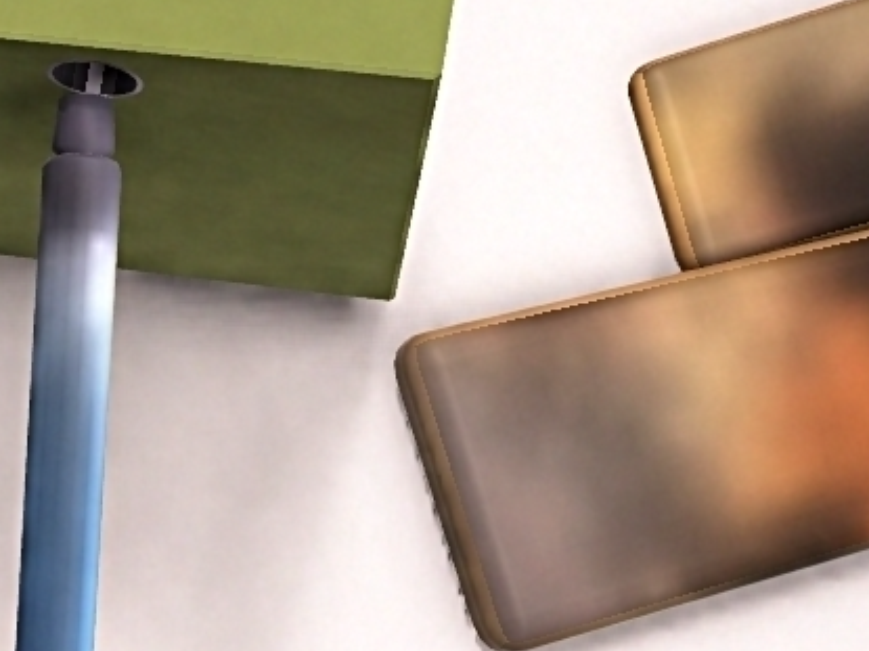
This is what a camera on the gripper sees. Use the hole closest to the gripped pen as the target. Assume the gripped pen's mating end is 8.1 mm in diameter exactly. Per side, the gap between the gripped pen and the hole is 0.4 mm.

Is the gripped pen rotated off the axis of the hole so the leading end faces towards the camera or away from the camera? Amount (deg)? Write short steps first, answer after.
If it were straight, the gripped pen would be seen about 71° from end-on
It's seen about 74° from end-on
Its back end leans 74 - 71 = 3° away from the camera, so its leading end points towards the camera
Final answer: 3 degrees towards

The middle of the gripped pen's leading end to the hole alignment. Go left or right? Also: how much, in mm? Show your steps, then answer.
Leading end at (86, 101), hole at (94, 79)
Gap along the axis ≈ 2.3 mm
Pushed straight in, it lands at (89, 79)
Its miss has a component of 4.9 px left
Scale that way ≈ 9.82 px/mm
Offset = 4.9 / 9.82 = 0.5 mm
Final answer: 0.5 mm right

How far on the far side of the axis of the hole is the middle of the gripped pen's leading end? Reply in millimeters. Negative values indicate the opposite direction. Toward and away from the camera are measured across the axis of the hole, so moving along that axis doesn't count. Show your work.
Leading end at (86, 101), hole at (94, 79)
Gap along the axis ≈ 2.3 mm
Pushed straight in, it lands at (89, 79)
Its miss has a component of 1.1 px away from the camera
Scale that way ≈ 3.52 px/mm
Offset = 1.1 / 3.52 = 0.3 mm
Final answer: 0.3
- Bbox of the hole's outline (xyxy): [52, 61, 136, 95]
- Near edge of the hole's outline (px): (97, 63)
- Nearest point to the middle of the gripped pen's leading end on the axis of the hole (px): (91, 101)
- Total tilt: 7 degrees
